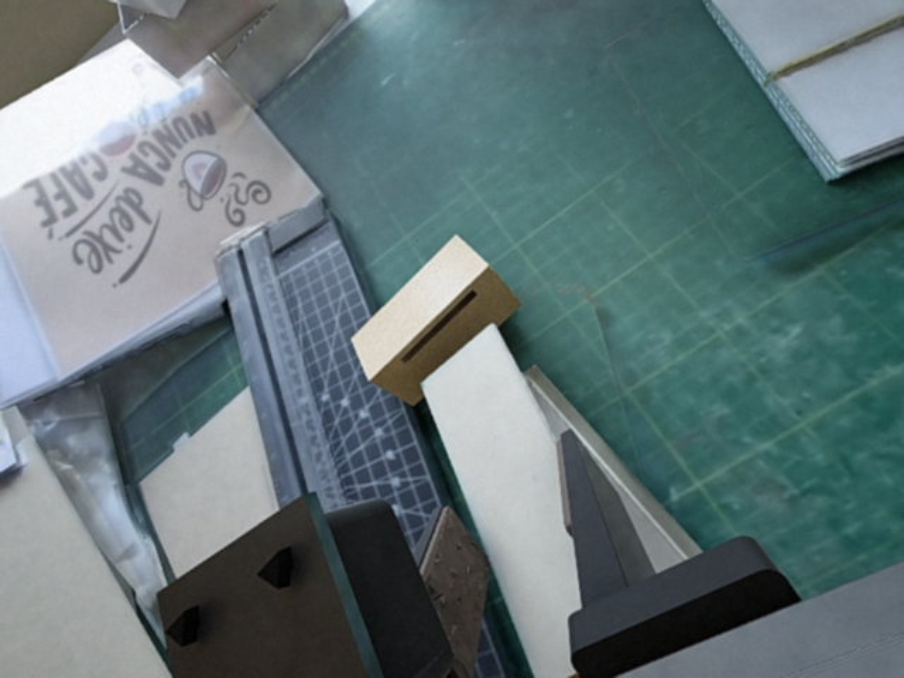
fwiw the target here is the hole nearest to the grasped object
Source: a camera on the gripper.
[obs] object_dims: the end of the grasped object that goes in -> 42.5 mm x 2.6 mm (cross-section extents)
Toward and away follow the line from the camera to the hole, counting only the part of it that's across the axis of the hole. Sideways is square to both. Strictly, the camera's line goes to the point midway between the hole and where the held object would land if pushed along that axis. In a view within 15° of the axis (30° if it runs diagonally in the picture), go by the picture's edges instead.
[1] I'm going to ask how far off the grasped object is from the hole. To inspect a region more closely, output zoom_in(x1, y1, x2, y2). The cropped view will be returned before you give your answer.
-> zoom_in(270, 198, 750, 678)
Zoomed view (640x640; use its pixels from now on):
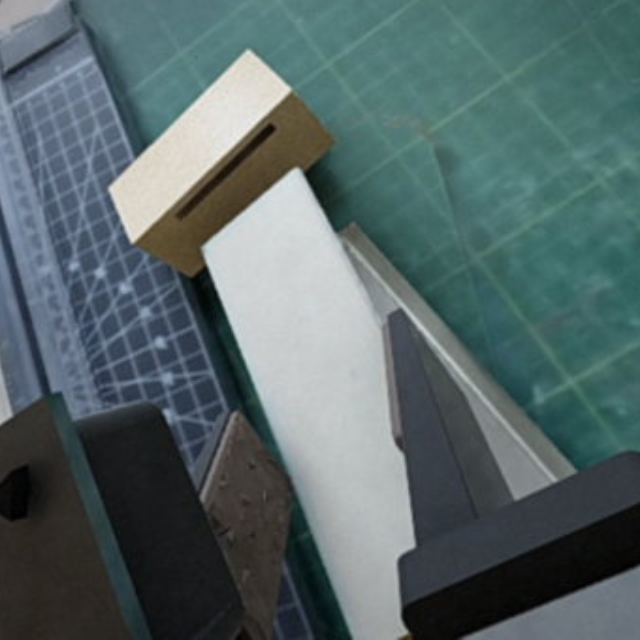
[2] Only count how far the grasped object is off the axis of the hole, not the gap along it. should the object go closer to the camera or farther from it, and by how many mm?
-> closer to the camera, 3 mm
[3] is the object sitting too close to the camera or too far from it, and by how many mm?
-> too far from the camera, 3 mm
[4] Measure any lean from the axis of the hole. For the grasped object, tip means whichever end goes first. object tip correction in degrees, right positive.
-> -9
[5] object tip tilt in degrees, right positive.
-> 9
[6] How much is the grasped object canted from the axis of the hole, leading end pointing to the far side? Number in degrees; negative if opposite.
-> -12
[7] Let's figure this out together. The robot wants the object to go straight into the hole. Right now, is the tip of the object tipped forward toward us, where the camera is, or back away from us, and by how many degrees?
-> Forward toward us, 12 degrees.
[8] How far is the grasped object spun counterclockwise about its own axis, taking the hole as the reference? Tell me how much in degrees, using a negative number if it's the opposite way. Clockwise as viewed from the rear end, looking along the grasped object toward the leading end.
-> 12
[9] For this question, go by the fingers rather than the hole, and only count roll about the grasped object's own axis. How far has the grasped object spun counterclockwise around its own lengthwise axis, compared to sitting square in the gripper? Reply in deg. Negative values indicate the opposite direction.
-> 11
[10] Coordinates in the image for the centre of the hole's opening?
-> [224, 172]
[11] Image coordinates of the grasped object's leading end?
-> [247, 208]
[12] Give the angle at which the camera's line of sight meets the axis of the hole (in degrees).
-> 41
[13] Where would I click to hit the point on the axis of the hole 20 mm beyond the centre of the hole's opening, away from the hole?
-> [249, 208]
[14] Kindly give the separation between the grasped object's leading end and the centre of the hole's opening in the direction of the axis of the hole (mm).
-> 16
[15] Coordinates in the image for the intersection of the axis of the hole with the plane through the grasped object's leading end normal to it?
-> [244, 201]
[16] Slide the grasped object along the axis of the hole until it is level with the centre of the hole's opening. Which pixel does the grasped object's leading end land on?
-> [227, 179]
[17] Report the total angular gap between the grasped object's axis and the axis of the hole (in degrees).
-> 15
